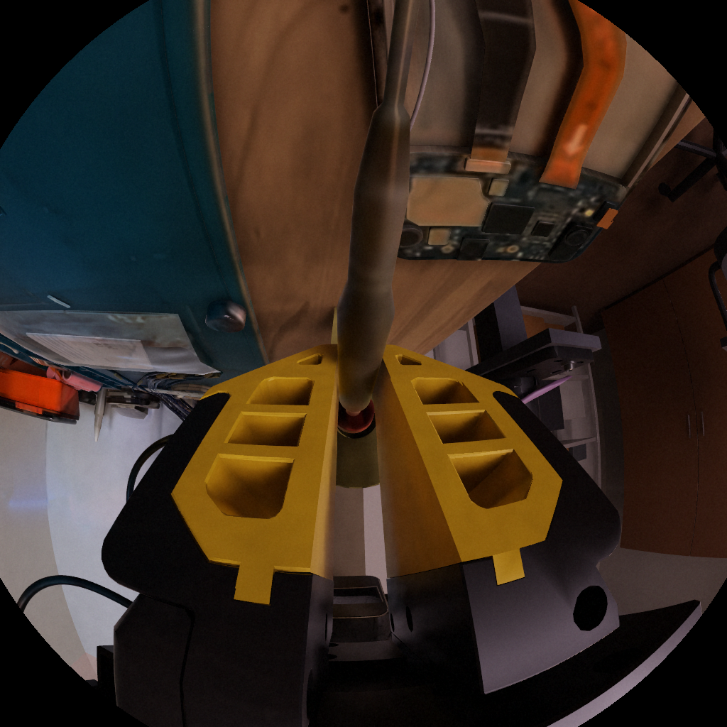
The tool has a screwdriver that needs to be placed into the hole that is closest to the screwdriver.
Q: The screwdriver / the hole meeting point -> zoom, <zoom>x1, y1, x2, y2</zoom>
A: <zoom>300, 350, 410, 460</zoom>
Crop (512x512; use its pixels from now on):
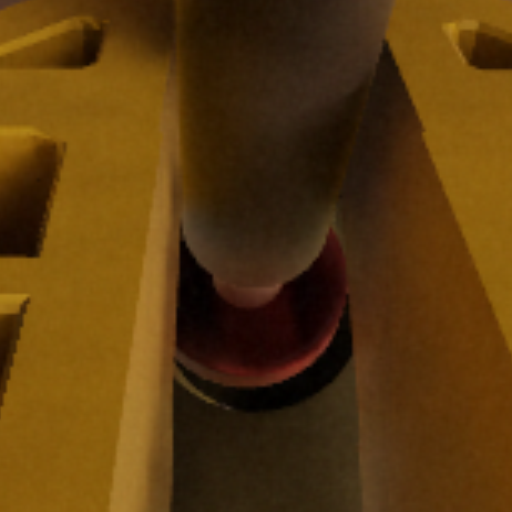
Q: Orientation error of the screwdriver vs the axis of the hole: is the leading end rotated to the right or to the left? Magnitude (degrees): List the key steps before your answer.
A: Leading end at (245,296)
50 mm back along its center line: (278,35)
If it were straight, that would be at (180,198)
The difference has a component of 95.0 px to the right
At about 20.14 px/mm, that's 95.0 / 20.14 = 4.7 mm
Its tail end leans asin(4.7 / 50) = 5° that way, so its leading end points to the left
=> left, 5 degrees
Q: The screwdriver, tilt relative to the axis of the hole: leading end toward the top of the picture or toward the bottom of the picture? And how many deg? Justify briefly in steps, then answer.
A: Leading end at (245,296)
50 mm back along its center line: (278,35)
If it were straight, that would be at (180,198)
The difference has a component of 167.1 px toward the top of the picture
At about 19.54 px/mm, that's 167.1 / 19.54 = 8.6 mm
Its tail end leans asin(8.6 / 50) = 10° that way, so its leading end points toward the bottom of the picture
=> down, 10 degrees
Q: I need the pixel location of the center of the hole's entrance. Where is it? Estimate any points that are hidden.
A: (255,301)
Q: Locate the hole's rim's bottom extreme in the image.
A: (254,412)
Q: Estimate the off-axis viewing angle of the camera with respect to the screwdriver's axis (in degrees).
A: 15 degrees
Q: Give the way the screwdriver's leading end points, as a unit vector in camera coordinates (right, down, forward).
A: [-0.07, 0.43, 0.90]
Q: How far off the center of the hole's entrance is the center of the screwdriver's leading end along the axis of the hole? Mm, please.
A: Unclear from nearly end-on: about 5 to 19 mm. A side view would settle it.
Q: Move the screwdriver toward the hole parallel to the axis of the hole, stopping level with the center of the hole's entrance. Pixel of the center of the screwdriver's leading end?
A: (251,304)
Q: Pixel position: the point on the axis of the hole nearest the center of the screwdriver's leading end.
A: (249,292)
